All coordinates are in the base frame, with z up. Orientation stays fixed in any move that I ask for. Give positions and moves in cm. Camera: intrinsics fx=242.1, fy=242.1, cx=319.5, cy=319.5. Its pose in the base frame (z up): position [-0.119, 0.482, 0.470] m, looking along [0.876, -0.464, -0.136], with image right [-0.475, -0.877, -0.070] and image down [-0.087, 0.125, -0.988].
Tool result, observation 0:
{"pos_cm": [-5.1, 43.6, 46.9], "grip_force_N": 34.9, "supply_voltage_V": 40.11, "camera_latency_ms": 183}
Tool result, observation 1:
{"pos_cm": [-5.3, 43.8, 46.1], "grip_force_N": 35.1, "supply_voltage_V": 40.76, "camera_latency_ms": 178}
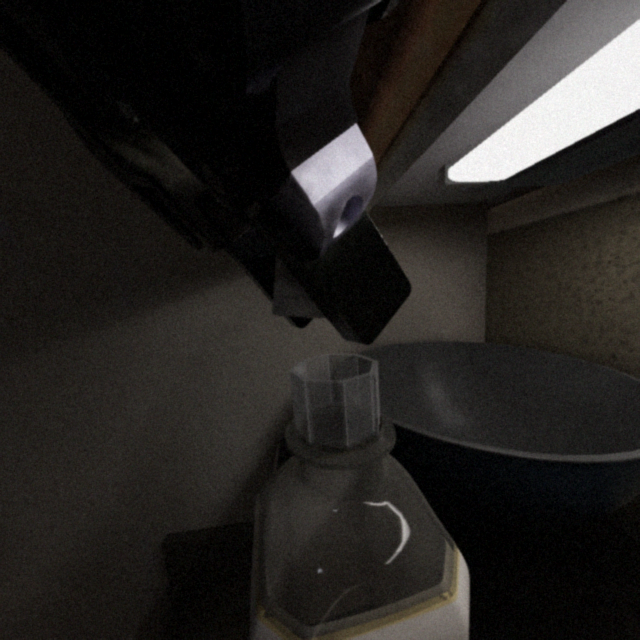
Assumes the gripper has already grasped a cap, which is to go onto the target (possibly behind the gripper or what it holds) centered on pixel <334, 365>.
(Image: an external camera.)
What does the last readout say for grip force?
35.1 N

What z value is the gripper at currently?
46.1 cm

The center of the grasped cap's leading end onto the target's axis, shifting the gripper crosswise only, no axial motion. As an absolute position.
[-5.9, 43.9, 46.1]
